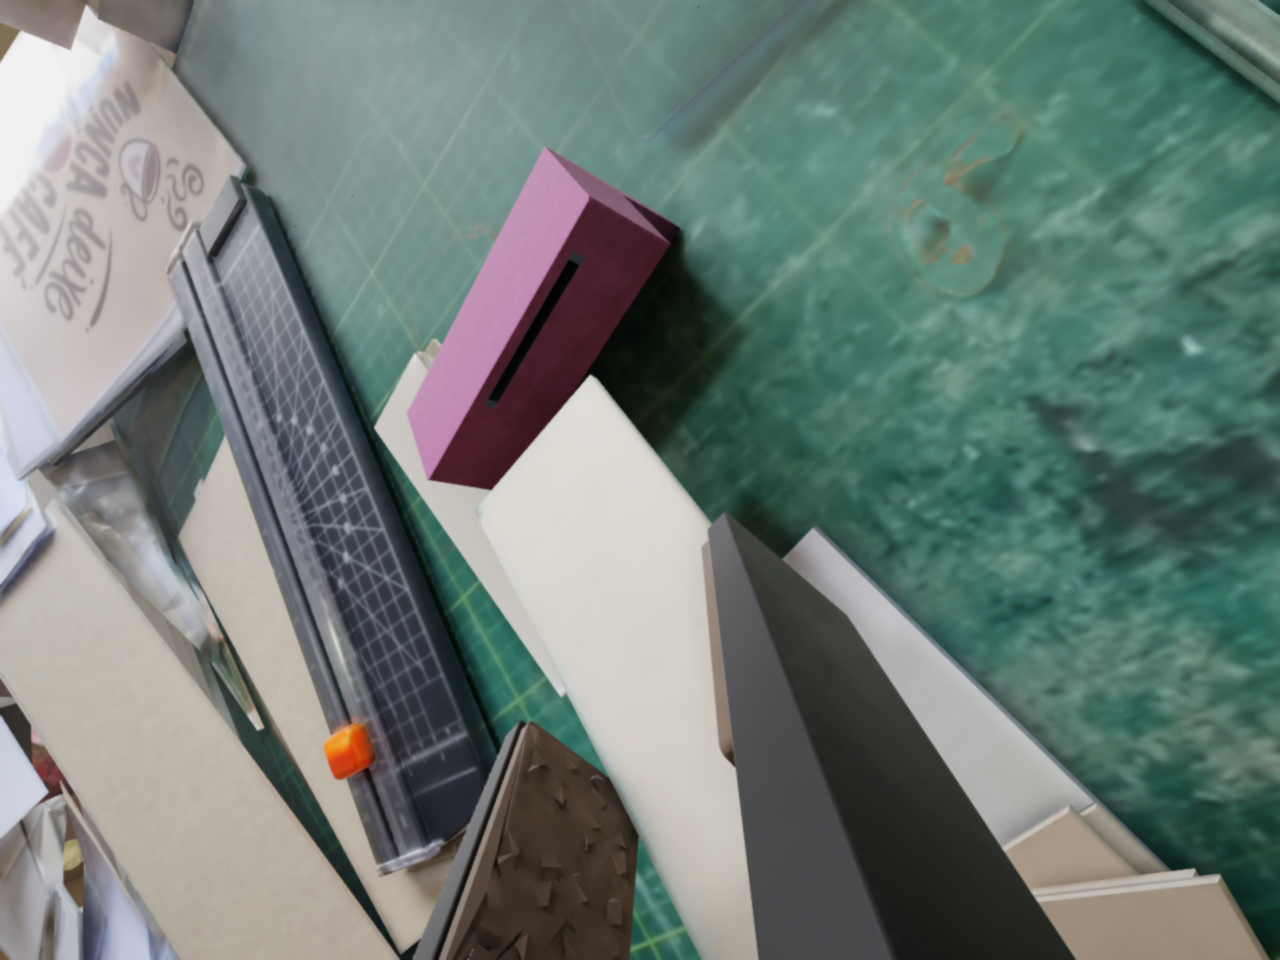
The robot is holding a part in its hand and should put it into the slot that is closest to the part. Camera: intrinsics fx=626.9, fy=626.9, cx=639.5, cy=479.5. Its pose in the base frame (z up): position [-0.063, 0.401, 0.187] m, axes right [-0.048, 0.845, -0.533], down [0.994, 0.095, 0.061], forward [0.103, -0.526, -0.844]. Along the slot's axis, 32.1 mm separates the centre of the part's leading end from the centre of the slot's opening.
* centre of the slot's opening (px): [531, 335]
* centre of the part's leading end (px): [532, 445]
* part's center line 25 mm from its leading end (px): [580, 521]
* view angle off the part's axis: 46°
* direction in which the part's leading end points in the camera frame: [-0.49, -0.65, 0.58]
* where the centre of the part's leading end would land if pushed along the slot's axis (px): [493, 364]
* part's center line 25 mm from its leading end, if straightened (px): [570, 525]

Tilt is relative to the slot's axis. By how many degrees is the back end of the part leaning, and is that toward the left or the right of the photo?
5°, toward the right.

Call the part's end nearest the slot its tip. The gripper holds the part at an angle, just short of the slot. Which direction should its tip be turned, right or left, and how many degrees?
Right, 5 degrees

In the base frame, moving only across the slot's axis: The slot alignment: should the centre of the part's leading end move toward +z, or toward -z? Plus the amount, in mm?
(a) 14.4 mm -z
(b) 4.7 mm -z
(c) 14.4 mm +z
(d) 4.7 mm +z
b

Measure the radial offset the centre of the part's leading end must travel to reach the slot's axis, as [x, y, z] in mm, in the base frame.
[-7.6, 8.3, -4.7]

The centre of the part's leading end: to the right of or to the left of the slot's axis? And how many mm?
left, 11.9 mm

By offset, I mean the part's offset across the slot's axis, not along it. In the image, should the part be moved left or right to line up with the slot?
Right

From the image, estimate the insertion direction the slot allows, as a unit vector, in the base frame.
[-0.60, -0.73, -0.33]

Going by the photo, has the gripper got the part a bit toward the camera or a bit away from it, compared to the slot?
A bit away from the camera, 2.7 mm.

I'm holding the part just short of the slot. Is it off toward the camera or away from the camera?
It's off away from the camera.

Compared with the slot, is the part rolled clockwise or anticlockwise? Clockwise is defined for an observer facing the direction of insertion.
clockwise

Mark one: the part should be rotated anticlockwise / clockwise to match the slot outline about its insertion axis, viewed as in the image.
anticlockwise
